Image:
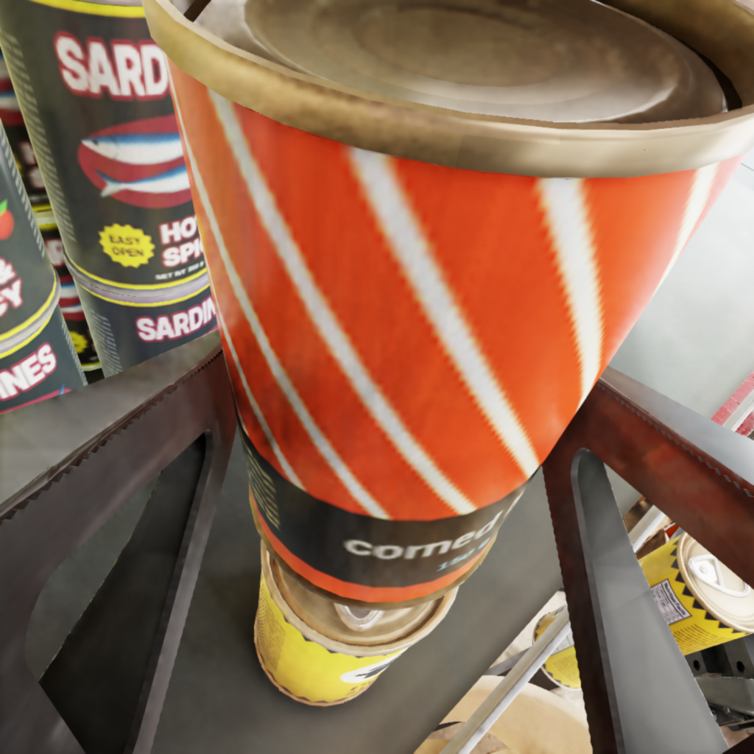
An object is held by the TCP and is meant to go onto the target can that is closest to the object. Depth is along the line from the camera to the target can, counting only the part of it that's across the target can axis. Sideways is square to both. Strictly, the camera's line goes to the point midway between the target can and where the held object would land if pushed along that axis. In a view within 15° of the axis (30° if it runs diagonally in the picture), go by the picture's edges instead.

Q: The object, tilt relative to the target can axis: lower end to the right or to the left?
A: right

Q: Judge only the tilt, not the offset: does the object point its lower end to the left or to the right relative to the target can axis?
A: right

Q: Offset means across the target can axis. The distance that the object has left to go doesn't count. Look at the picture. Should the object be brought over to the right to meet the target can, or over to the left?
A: right

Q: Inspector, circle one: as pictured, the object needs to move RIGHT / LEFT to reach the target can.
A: Right
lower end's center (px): [377, 480]
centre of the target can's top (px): [365, 540]
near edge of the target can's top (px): [319, 643]
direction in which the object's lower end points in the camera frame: [-0.09, 0.63, 0.77]
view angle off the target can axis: 24 degrees
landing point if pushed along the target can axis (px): [352, 538]
